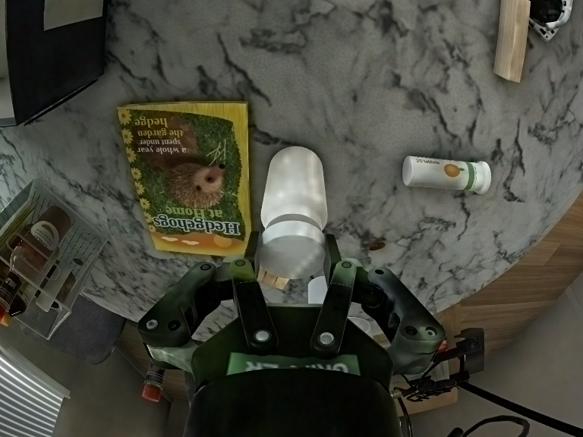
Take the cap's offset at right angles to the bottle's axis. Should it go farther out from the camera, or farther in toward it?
Farther in toward the camera, 2.4 mm.

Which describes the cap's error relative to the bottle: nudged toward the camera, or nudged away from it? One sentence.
It's nudged away from the camera.

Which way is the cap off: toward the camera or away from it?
Away from the camera, 2.4 mm.
